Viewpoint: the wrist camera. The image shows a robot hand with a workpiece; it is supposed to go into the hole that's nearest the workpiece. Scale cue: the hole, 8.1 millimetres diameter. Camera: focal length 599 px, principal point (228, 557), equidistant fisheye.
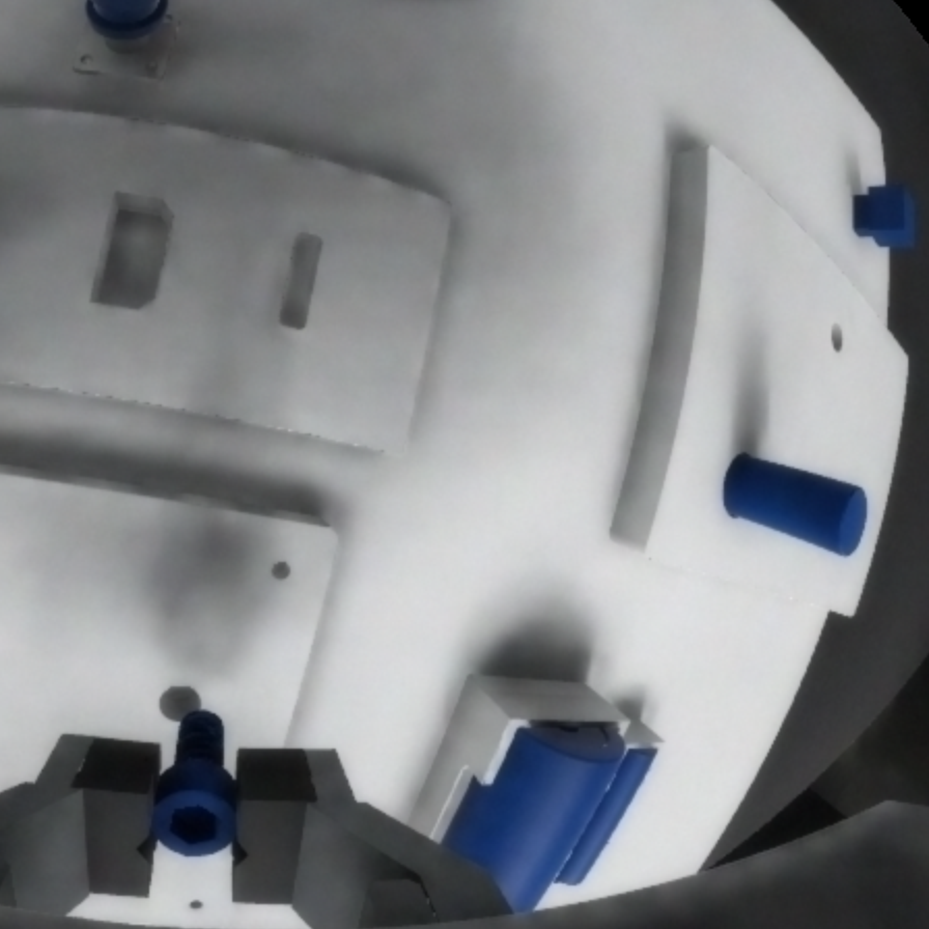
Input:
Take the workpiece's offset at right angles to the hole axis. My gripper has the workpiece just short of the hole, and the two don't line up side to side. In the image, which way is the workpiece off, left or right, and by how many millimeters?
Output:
Right, 3.5 mm
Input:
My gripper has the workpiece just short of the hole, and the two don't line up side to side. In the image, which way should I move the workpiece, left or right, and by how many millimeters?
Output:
Left, 3.5 mm
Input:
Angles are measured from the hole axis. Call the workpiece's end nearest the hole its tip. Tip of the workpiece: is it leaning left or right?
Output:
Right.
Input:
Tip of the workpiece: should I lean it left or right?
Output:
Left.
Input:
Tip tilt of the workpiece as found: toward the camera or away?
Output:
As found, the tip is tilted 4.5° away from the camera.
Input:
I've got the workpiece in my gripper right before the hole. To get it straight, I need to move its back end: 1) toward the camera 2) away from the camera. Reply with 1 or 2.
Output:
2
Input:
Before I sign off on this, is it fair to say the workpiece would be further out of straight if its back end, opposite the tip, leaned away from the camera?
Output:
No
